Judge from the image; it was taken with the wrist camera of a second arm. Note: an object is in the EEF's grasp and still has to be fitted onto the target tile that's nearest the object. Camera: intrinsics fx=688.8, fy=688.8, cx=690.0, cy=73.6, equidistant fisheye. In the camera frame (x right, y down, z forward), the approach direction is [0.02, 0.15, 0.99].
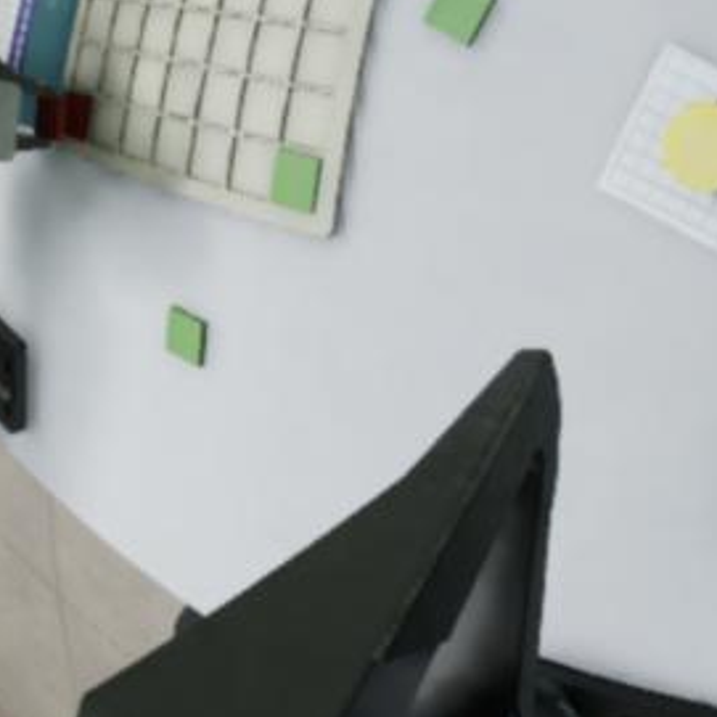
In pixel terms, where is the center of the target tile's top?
x=74, y=114
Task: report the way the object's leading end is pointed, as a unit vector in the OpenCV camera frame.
[-0.01, 0.14, 0.99]
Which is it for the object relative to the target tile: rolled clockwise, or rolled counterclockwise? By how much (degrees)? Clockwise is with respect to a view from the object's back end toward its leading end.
5° counterclockwise
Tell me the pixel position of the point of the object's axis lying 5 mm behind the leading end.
x=47, y=117
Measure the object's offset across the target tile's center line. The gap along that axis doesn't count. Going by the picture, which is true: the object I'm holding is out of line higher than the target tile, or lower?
lower
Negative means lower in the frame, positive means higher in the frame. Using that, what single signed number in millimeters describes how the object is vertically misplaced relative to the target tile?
-4 mm
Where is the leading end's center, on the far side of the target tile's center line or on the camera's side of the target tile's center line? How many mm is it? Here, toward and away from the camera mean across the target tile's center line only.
Unclear from this view: probably between 1 mm to the far side and 13 mm to the far side. I'd look again from closer, or from another side.
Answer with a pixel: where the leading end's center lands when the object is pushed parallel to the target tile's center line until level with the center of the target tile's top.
x=67, y=120
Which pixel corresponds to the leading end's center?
x=53, y=118
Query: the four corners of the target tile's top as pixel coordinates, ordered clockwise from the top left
x=66, y=90, x=89, y=96, x=83, y=140, x=60, y=132
